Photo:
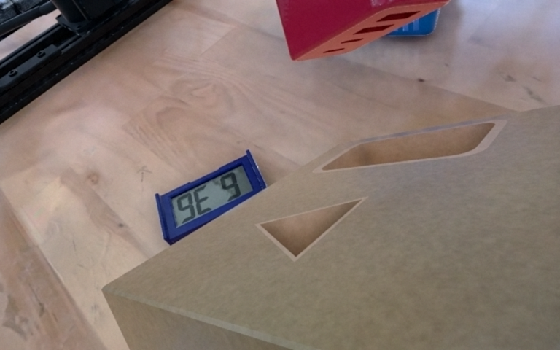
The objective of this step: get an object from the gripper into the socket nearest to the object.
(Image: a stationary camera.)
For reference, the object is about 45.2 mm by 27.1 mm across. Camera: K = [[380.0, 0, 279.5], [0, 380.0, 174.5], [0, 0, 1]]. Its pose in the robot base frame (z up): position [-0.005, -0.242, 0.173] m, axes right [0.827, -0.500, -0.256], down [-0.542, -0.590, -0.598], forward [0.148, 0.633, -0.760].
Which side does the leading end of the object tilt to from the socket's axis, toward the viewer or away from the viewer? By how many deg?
toward, 6.9°

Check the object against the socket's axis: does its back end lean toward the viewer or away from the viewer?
away

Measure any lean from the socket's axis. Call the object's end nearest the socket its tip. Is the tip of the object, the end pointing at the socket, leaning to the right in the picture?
No

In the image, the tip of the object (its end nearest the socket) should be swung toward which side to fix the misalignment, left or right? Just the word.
right

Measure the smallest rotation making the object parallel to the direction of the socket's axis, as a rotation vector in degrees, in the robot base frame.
[5, -5, 2]

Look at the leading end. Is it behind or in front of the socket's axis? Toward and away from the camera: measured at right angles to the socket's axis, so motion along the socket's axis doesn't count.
behind

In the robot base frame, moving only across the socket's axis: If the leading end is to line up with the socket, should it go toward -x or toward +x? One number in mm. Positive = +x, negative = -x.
0.8

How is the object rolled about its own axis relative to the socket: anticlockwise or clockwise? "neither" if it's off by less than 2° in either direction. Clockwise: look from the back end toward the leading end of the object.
clockwise

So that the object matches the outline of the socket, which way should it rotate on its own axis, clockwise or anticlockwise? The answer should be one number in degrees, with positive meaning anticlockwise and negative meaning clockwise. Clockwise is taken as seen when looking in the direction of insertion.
17.3

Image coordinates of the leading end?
(362, 35)

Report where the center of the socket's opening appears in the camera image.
(402, 147)

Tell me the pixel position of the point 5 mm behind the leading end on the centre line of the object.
(358, 18)

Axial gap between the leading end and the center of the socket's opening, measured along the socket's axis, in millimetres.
35.0 mm

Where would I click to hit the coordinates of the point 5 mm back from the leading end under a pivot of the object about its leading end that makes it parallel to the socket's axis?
(358, 18)

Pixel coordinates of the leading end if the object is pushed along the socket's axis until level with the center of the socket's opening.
(392, 147)

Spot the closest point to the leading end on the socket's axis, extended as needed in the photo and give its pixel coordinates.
(372, 31)

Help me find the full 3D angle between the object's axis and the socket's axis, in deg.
7.1°
